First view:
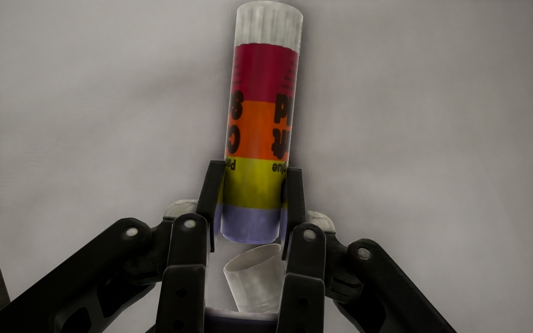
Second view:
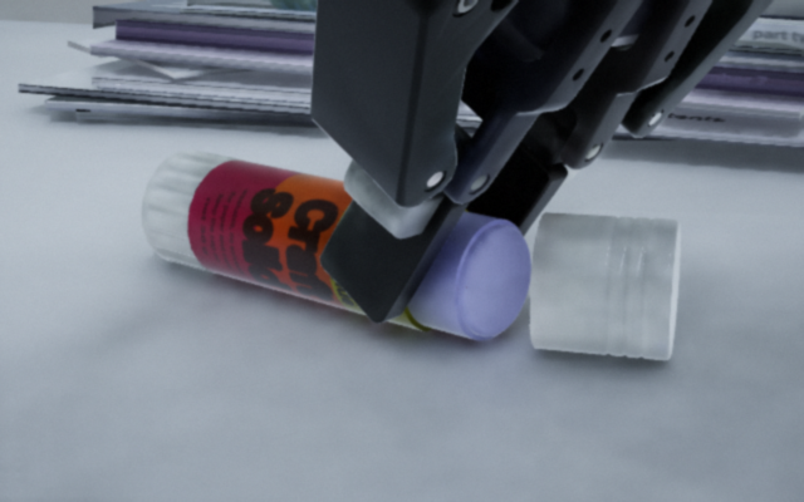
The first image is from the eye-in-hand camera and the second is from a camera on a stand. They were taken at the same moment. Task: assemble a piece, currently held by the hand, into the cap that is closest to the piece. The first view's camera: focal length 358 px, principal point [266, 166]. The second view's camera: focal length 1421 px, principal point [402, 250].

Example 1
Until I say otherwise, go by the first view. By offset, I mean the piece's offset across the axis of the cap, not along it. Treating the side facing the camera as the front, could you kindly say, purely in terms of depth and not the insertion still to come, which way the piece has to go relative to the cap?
Toward the front
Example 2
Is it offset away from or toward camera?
Away
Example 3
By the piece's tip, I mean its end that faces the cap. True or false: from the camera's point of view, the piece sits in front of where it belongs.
False
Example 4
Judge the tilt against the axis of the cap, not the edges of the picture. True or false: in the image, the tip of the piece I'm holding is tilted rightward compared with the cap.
False
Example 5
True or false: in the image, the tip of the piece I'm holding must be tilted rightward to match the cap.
True
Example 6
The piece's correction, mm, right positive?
-2 mm
